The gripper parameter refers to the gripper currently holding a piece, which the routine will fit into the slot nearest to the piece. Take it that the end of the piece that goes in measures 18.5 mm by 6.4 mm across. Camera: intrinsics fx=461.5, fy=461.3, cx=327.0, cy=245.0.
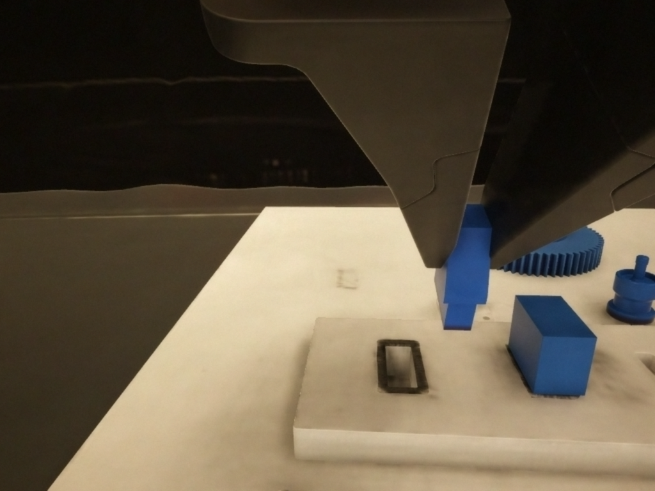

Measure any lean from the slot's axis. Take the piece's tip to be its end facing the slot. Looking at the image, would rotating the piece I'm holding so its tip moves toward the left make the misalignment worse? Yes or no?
Yes
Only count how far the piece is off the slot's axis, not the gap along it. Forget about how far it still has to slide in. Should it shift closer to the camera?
Yes
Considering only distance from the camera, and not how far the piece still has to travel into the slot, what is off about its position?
It is too far from the camera
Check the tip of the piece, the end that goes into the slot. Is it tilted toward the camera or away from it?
Away from it
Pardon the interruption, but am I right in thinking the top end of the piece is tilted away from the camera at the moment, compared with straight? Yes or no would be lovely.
No
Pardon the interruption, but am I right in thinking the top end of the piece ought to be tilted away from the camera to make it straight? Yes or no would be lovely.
Yes
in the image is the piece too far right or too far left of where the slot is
too far right
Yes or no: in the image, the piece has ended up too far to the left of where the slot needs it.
No
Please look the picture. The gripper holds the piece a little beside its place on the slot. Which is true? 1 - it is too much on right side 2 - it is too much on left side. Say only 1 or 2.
1
